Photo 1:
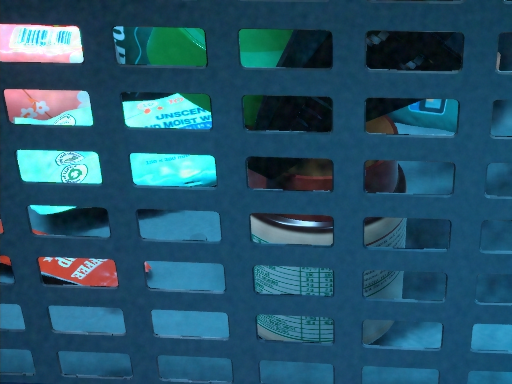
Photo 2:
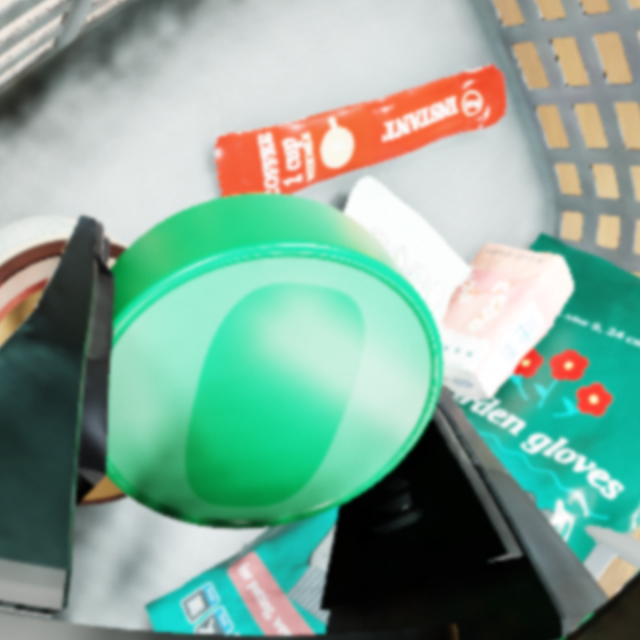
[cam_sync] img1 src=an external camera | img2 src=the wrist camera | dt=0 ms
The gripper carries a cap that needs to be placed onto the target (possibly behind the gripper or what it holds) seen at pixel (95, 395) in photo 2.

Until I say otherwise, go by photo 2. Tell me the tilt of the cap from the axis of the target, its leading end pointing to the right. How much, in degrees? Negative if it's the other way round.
17

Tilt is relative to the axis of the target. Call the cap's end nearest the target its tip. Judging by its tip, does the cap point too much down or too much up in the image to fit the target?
up

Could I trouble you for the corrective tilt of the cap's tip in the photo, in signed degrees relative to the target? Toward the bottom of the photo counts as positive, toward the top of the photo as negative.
+15°

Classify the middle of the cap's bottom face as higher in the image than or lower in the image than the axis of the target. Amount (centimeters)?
higher, 1.38 cm

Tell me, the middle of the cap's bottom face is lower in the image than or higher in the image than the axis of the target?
higher
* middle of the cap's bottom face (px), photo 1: [233, 74]
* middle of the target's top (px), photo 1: [318, 135]
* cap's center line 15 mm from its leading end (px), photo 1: [247, 40]
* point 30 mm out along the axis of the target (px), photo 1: [318, 63]
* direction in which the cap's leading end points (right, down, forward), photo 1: [-0.35, 0.78, 0.52]
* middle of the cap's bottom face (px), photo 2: [251, 348]
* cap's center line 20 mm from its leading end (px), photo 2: [271, 412]
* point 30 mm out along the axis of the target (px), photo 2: [132, 457]
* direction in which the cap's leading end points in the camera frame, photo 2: [-0.19, -0.47, 0.86]
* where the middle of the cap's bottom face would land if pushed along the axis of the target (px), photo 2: [209, 320]
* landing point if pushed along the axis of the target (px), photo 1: [236, 125]

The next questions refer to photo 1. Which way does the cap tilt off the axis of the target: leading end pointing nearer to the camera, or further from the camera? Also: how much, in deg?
0 degrees

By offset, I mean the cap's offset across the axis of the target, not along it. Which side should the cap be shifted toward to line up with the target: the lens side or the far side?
the lens side

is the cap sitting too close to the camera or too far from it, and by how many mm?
too far from the camera, 8.5 mm
